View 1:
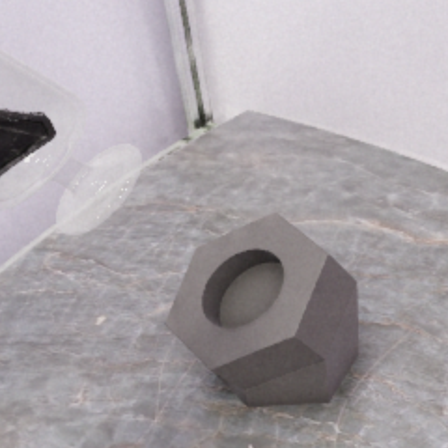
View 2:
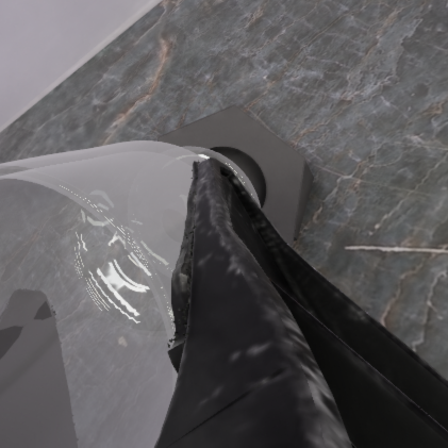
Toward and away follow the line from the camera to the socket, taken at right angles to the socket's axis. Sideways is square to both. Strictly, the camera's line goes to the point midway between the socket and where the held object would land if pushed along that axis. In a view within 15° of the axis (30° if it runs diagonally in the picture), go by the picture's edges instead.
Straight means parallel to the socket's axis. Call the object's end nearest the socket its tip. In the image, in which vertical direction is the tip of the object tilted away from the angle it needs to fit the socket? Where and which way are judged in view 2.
Up

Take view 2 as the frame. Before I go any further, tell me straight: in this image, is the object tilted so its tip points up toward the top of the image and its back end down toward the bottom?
Yes

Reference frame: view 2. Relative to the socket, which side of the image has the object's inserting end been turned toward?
Right

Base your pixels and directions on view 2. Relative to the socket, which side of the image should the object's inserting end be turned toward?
Left

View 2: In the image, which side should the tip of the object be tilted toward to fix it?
Left

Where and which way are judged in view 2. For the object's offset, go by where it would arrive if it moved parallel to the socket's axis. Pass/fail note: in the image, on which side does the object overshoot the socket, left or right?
Right

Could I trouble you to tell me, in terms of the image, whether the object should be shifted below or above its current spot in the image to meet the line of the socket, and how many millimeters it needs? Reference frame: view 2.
Below, 4.0 mm

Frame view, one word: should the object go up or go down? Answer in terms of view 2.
down
